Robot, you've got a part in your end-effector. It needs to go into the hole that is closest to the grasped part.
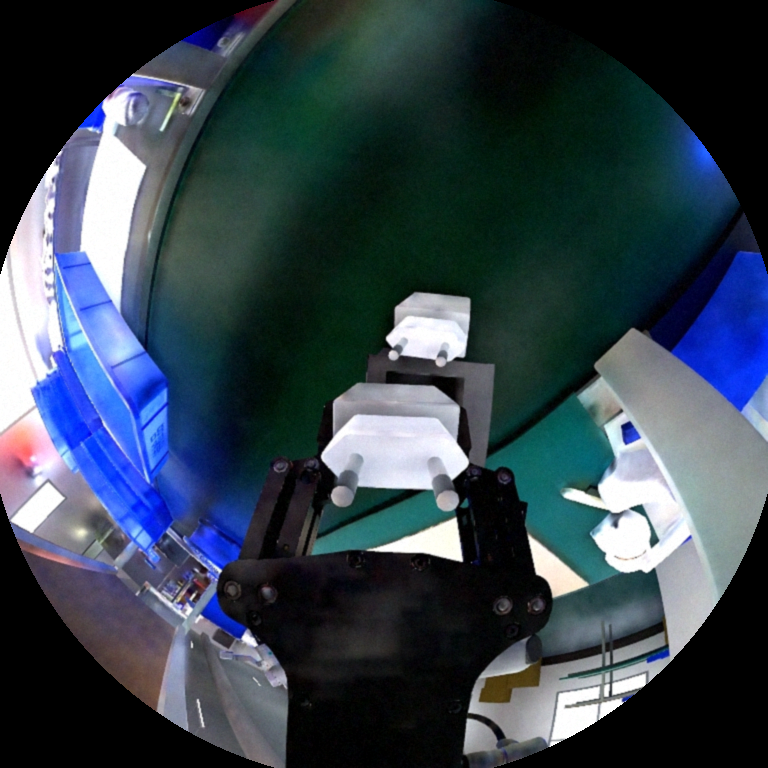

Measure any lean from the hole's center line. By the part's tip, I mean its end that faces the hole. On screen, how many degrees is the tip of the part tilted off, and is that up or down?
5°, up
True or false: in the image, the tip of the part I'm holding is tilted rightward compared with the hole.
True
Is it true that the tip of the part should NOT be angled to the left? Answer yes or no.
no
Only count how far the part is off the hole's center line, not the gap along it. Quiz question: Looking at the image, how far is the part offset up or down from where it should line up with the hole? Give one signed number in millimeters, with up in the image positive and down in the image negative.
-3.7 mm
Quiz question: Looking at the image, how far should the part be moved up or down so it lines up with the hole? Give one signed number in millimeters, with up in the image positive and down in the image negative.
+3.7 mm
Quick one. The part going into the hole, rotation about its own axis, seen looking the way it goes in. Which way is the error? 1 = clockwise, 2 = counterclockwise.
2
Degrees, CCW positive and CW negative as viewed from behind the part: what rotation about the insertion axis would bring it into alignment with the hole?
-2°
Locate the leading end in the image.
[395, 408]
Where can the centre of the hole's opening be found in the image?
[424, 399]
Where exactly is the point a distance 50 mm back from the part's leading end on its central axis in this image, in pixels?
[395, 441]
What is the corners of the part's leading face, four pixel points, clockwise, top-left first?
[356, 382], [435, 385], [432, 433], [355, 429]
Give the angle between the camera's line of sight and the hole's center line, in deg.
9°
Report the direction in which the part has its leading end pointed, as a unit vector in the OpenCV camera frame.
[0.04, -0.10, 0.99]
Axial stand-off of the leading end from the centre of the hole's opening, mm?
Can't tell exactly from nearly end-on: roughly 0 to 11 mm. A side view would help.
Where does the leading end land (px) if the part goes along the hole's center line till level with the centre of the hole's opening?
[394, 406]
